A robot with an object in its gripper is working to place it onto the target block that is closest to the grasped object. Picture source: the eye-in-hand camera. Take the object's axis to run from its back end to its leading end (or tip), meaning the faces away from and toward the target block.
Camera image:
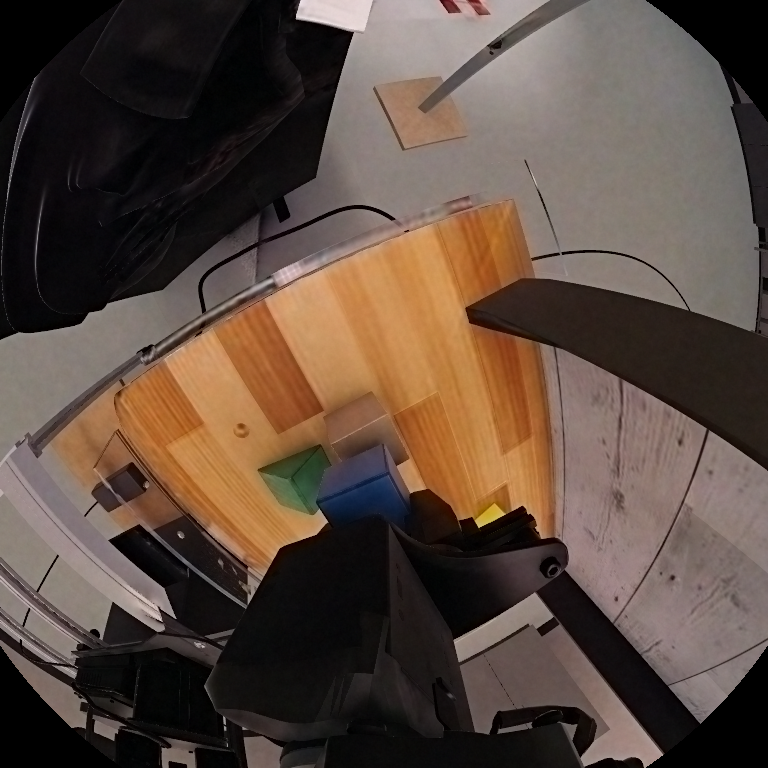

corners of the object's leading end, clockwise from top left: (323, 468), (384, 441), (436, 542), (383, 563)
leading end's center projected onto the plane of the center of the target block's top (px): (373, 485)
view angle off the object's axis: 33 degrees
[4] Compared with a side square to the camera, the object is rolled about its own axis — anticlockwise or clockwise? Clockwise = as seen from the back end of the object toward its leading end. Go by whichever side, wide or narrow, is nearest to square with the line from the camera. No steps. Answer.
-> anticlockwise
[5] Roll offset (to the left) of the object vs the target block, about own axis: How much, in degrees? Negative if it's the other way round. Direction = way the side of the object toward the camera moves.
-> -1
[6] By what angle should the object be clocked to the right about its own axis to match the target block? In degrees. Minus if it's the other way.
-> -1
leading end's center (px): (383, 509)
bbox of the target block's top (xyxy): [329, 412, 411, 488]
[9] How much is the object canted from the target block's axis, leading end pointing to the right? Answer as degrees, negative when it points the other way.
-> 9
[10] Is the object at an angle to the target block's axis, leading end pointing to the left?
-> no
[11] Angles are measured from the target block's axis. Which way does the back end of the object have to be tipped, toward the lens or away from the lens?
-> Away from the lens
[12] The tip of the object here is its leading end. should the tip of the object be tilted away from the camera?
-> no
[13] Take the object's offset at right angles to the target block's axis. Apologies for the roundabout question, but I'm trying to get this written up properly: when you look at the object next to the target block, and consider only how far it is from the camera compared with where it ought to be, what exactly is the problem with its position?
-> It's too far from the camera
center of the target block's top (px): (372, 452)
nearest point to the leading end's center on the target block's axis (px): (383, 475)
